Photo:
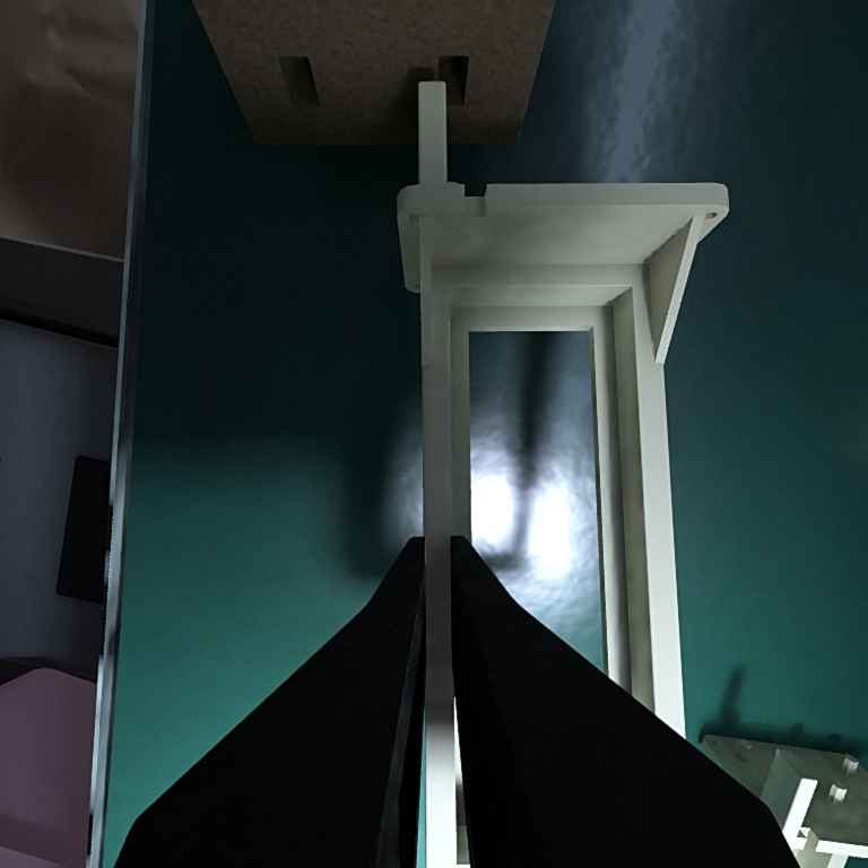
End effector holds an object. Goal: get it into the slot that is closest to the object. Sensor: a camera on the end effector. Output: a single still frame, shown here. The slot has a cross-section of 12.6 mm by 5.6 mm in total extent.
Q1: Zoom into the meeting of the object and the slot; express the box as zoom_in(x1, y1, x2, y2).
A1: zoom_in(260, 0, 590, 330)
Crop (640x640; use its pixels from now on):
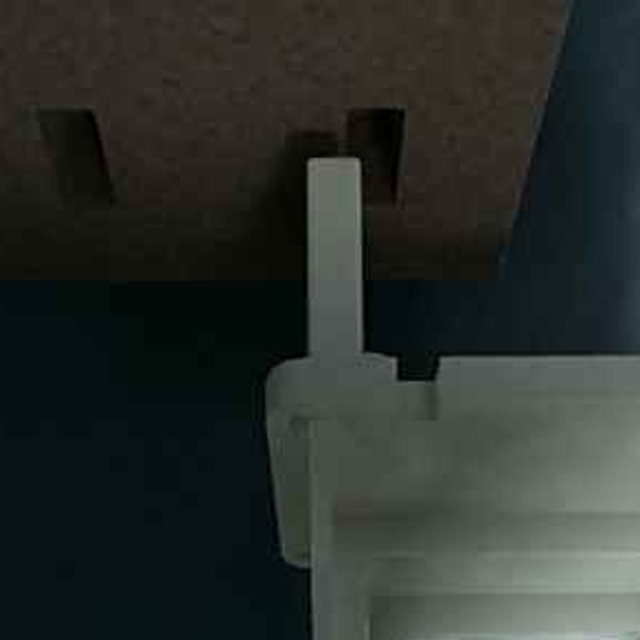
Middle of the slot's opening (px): (372, 159)
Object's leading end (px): (333, 200)
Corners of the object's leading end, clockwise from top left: (306, 154), (360, 154), (357, 241), (309, 241)
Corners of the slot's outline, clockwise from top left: (346, 108), (406, 108), (395, 204), (342, 205)
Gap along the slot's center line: 5.7 mm
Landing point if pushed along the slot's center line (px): (331, 148)

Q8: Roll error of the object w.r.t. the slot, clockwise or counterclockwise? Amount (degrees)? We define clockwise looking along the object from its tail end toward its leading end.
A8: Counterclockwise, 1°

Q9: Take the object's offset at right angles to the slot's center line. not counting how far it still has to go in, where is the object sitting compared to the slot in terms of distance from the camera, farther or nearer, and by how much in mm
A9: nearer, 1.8 mm

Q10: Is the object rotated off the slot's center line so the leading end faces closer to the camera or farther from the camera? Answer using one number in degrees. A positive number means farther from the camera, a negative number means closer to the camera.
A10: -1
